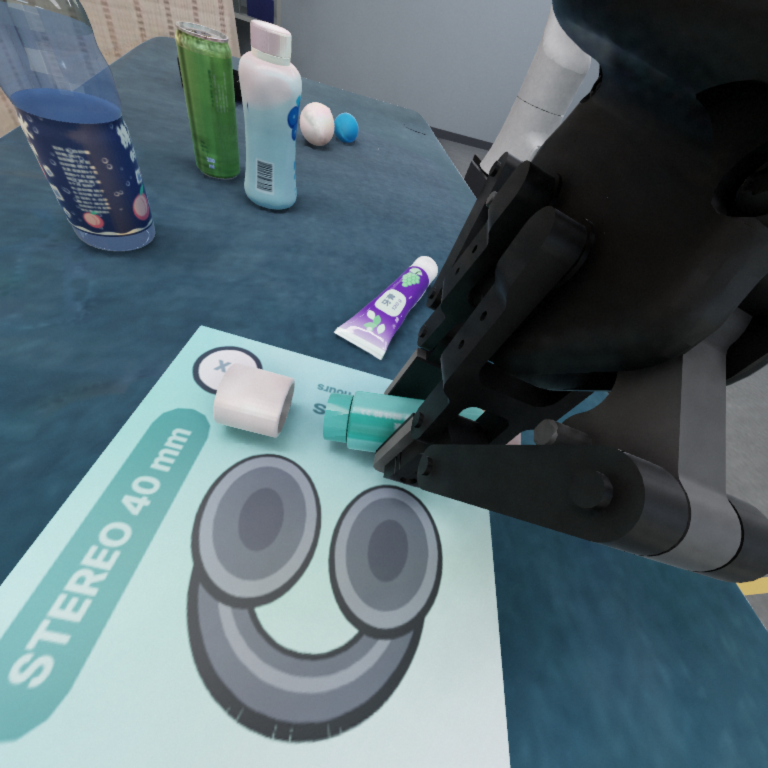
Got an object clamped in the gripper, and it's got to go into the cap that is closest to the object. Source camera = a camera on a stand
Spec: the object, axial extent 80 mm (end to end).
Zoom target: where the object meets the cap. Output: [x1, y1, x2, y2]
[210, 310, 420, 520]
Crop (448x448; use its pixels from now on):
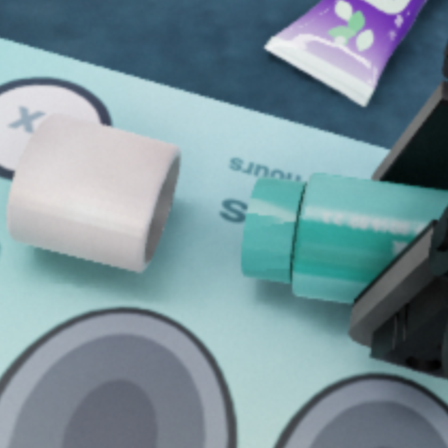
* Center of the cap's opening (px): [162, 209]
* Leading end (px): [253, 226]
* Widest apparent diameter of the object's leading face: 102 px
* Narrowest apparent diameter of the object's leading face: 17 px
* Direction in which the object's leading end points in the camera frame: [-0.99, -0.14, 0.02]
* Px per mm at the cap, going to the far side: 0.6
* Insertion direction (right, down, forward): [-0.95, -0.27, -0.14]
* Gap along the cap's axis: 18.0 mm
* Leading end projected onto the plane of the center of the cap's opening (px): [166, 203]
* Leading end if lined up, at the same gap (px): [251, 232]

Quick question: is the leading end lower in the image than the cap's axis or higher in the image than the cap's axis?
Higher

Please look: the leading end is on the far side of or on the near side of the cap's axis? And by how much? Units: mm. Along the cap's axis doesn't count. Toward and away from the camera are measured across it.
Unclear from this view: probably between 8.0 mm to the near side and 6.0 mm to the far side. I'd look again from closer, or from another side.

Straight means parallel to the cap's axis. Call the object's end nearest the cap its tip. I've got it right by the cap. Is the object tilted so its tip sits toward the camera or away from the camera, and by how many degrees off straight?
Tip away from the camera, 10°

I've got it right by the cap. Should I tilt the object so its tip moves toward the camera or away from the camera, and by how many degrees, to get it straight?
Tip toward the camera, 10°

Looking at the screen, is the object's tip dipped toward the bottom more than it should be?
Yes

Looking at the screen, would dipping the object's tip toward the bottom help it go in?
No
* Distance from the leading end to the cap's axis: 3.3 mm
